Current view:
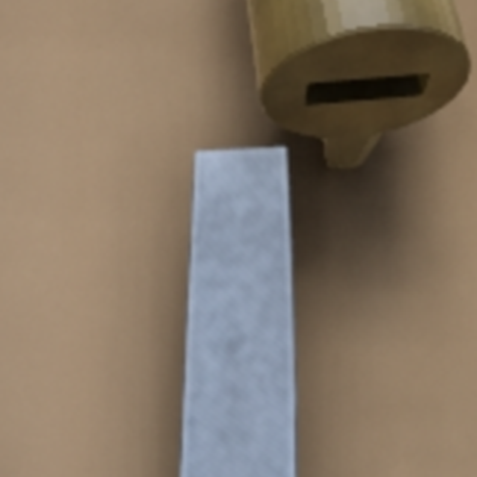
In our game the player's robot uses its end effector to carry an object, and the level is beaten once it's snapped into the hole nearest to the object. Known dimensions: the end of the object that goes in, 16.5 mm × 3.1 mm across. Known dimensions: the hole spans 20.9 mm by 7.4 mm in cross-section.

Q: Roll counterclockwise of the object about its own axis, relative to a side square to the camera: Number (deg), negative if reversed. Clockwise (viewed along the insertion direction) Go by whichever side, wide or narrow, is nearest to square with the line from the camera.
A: +5.8
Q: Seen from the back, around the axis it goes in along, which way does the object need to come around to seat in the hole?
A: Clockwise
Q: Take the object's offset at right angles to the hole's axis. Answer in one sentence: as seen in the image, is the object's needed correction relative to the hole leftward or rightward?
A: Its needed correction is rightward.
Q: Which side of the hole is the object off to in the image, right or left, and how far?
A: Left, 22 mm
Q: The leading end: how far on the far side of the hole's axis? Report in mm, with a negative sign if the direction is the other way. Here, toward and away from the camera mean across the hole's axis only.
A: +1
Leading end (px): [241, 151]
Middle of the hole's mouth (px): [367, 89]
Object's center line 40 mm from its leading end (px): [240, 394]
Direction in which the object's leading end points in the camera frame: [0.03, -0.88, 0.48]
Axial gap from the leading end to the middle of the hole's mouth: 7 mm
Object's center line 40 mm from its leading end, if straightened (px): [264, 393]
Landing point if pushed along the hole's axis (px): [237, 112]
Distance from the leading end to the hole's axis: 22 mm
